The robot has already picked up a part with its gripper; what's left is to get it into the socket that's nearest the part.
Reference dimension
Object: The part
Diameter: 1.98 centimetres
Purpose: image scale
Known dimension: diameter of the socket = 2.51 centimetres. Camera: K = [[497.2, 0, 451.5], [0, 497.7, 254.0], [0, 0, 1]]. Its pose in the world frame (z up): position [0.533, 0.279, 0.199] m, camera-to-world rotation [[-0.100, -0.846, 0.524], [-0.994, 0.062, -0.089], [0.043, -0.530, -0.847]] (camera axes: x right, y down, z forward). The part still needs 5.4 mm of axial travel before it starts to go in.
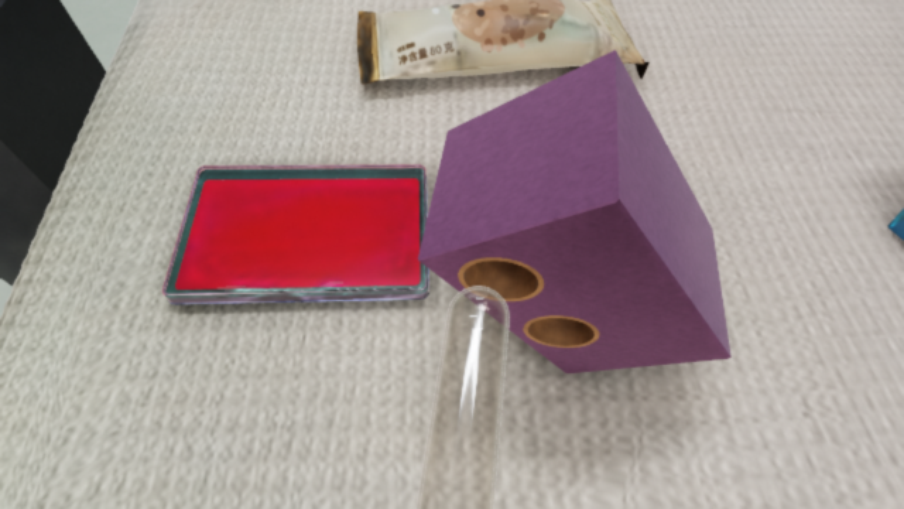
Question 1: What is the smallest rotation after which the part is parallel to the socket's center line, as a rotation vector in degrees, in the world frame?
[0, 0, -1]
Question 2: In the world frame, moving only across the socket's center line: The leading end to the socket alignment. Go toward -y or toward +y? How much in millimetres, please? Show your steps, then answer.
Move to the right ≈ 5.8 mm, along [-0.26, -0.97, 0.04]
Move away from the viewer ≈ 1.7 mm, along [-0.01, -0.04, -1.00]
y: 5.8 × -0.97 + 1.7 × -0.04 = -5.7 mm
Final answer: -y, 5.7 mm
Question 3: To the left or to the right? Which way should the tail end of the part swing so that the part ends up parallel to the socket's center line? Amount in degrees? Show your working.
Leading end at x=481, y=290
50 mm back along its center line: x=461, y=449
If it were straight, that would be at x=458, y=449
The difference has a component of 3.7 px to the right
At about 3.66 px/mm, that's 3.7 / 3.66 = 1.0 mm
Its tail end leans asin(1.0 / 50) = 1° that way, so its leading end points to the left
Final answer: Left, 1°
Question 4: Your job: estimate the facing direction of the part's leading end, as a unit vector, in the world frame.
[0.97, -0.24, -0.01]
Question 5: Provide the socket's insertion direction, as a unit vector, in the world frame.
[0.97, -0.26, 0.00]
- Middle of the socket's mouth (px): x=500, y=281
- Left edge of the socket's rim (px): x=463, y=275
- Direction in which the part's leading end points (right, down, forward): [0.14, -0.83, 0.54]
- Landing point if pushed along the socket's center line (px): x=483, y=276
